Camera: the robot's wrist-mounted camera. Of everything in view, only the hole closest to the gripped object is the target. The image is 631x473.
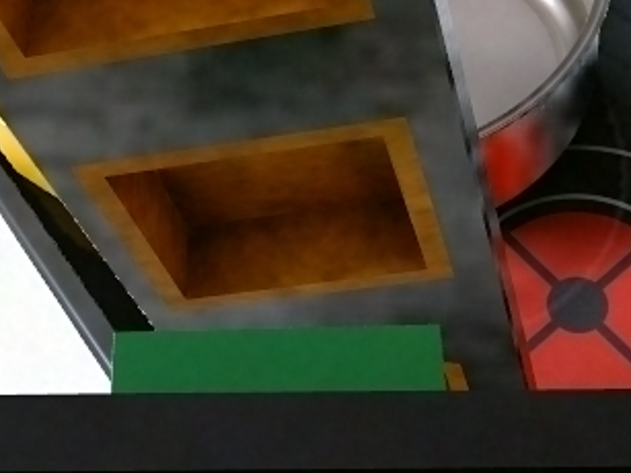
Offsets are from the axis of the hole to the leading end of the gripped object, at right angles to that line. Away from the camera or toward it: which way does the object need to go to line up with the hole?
away
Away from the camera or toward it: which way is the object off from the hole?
toward
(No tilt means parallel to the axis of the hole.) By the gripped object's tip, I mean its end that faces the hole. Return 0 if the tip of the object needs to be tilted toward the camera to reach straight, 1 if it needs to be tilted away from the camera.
1
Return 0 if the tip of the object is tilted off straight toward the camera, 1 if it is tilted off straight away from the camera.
0
